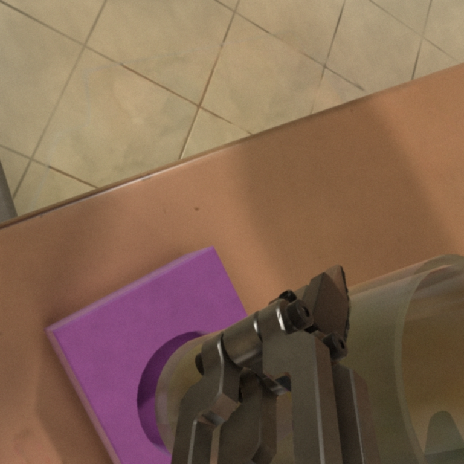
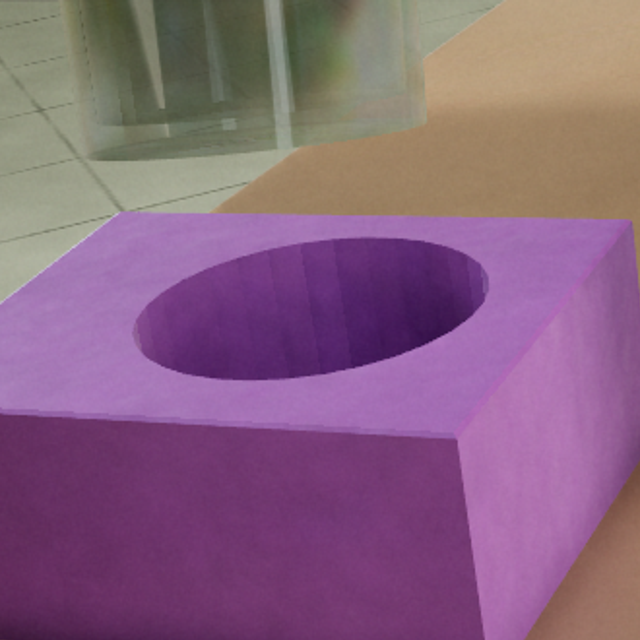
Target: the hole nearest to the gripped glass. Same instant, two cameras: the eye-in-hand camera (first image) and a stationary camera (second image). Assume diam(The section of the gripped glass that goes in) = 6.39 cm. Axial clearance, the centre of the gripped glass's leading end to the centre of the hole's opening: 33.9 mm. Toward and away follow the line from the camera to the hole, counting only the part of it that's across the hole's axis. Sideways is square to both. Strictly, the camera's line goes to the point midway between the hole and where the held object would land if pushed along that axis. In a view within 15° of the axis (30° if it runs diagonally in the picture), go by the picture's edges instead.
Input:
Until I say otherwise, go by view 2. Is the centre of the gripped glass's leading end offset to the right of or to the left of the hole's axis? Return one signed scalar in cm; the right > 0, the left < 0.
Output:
-0.51
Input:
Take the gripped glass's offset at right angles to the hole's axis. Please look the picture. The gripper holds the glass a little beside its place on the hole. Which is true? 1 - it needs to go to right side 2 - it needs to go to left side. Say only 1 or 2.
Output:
1
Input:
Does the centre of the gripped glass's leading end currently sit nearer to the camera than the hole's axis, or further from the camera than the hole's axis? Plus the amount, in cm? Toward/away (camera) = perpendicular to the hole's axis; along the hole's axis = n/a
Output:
0.17 cm nearer
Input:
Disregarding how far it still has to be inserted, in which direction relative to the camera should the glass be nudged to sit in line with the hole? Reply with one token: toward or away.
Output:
away
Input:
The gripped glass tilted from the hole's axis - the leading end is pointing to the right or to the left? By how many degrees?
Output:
3 degrees left
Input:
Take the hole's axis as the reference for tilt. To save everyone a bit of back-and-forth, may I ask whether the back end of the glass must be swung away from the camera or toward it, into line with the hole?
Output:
Toward
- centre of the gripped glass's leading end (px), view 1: (214, 402)
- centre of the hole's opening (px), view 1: (198, 394)
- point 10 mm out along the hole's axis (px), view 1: (205, 397)
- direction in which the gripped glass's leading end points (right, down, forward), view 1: [-0.56, 0.29, 0.78]
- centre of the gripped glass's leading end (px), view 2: (255, 138)
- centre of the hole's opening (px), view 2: (310, 304)
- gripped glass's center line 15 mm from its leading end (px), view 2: (246, 54)
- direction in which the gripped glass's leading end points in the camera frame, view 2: [0.10, 0.98, 0.18]
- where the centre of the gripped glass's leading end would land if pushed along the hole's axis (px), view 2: (284, 312)
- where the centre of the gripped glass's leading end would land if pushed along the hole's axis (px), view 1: (189, 393)
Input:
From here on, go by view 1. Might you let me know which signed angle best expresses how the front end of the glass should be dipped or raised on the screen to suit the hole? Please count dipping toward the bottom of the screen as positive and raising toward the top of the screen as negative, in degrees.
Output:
-12°
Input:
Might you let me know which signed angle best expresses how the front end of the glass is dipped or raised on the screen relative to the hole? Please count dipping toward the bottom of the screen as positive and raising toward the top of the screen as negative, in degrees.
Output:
+12°
